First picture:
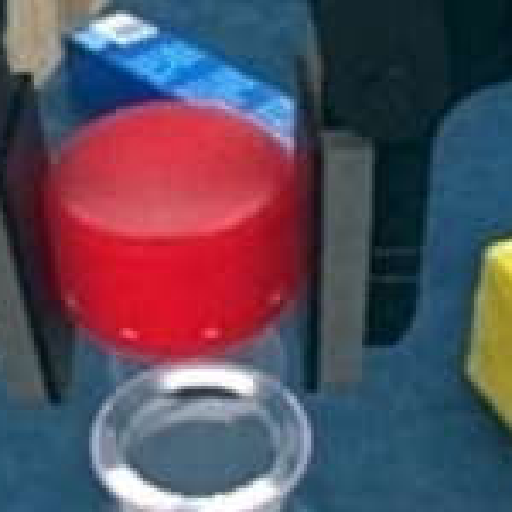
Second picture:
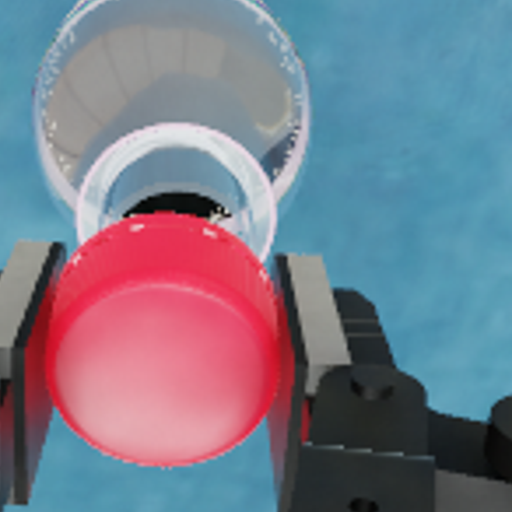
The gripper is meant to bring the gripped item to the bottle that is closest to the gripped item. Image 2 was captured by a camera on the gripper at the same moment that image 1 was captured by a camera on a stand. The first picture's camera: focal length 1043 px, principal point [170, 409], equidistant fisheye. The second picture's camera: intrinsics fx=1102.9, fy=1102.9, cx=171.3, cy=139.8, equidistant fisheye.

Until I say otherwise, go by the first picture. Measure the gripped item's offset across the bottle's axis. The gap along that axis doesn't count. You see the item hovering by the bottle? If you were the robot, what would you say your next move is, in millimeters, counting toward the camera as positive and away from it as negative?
-1.4 mm

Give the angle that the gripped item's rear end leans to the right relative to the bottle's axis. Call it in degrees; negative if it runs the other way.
-1

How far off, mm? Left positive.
1.9 mm
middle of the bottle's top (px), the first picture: [197, 356]
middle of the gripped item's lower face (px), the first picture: [178, 271]
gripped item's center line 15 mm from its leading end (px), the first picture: [169, 178]
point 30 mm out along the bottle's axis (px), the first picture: [189, 175]
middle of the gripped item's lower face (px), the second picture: [164, 313]
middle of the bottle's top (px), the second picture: [177, 258]
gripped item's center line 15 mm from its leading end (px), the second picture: [162, 371]
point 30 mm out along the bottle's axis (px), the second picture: [180, 348]
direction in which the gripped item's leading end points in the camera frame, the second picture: [0.02, -0.35, 0.94]
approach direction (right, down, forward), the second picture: [-0.01, -0.28, 0.96]
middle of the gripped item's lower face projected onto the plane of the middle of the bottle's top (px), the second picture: [164, 267]
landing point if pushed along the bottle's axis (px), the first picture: [183, 363]

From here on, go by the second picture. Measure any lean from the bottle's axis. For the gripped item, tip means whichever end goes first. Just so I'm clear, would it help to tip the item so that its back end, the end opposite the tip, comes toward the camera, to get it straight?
Yes

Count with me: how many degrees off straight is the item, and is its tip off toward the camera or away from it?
4 degrees, toward the camera.
